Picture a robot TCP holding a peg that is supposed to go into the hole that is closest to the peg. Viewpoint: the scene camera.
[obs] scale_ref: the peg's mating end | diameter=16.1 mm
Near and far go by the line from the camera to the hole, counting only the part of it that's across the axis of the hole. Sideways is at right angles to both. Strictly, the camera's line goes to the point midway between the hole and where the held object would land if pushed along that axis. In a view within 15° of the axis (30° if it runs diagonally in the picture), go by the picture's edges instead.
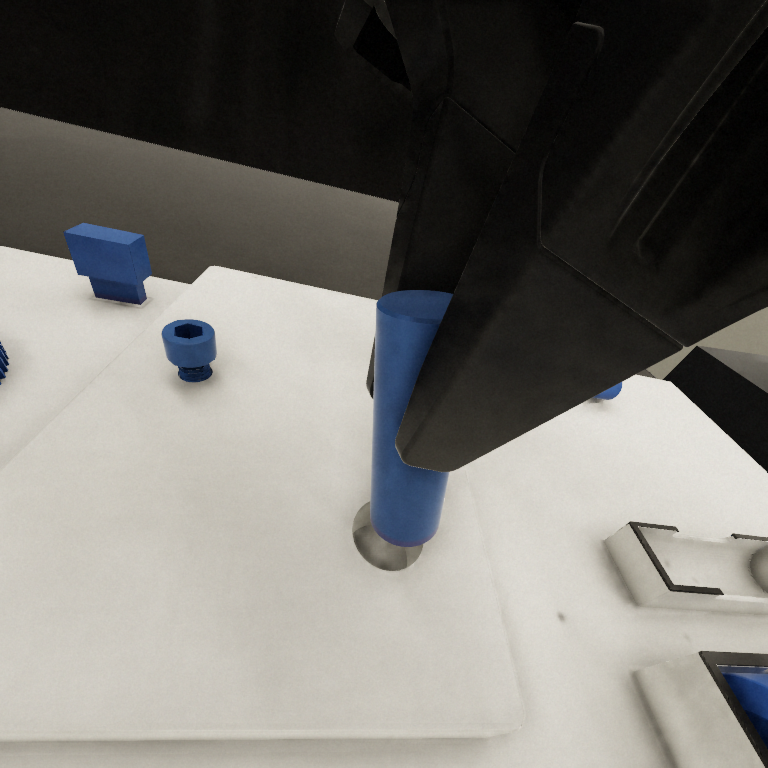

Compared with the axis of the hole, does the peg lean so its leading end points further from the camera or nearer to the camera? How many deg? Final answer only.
nearer, 3°
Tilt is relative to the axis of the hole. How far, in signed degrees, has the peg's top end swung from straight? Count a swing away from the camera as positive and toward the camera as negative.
+3°
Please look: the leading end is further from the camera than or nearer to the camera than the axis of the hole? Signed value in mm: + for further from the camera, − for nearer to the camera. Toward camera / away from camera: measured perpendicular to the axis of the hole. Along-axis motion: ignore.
+3.0
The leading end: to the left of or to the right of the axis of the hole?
right
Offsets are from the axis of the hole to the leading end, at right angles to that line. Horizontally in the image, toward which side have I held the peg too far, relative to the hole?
The right.
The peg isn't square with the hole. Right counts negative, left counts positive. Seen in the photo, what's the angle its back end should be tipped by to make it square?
-14°
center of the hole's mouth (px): [388, 531]
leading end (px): [404, 516]
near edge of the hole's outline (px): [371, 563]
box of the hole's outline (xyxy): [352, 498, 423, 570]
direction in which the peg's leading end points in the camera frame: [-0.04, 0.86, 0.51]
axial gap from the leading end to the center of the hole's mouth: 4.1 mm
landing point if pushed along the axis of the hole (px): [399, 524]
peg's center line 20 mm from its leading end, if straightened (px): [432, 464]
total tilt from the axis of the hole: 15°
